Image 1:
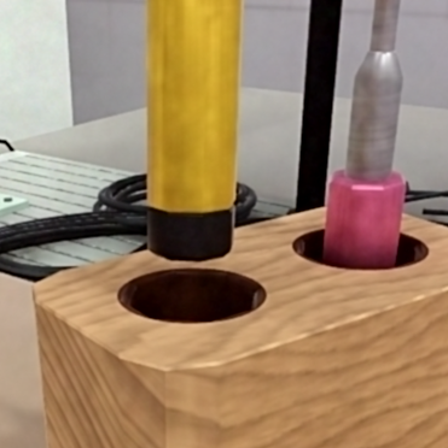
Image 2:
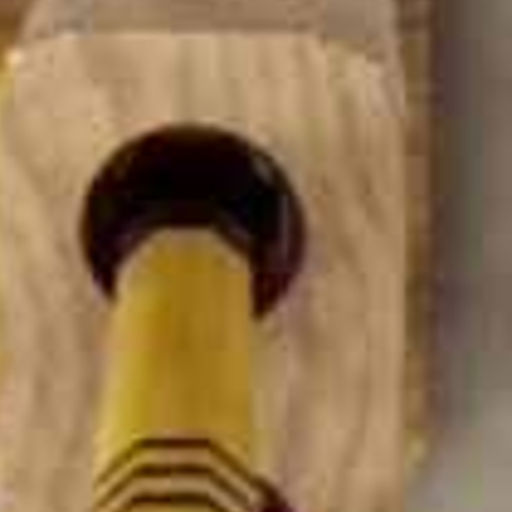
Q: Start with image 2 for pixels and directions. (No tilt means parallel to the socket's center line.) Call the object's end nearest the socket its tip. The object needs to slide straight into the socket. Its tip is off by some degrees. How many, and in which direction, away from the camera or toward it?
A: 2.6 degrees, toward the camera.
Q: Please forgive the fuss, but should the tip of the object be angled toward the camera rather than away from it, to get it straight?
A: No
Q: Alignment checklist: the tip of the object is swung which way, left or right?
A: left
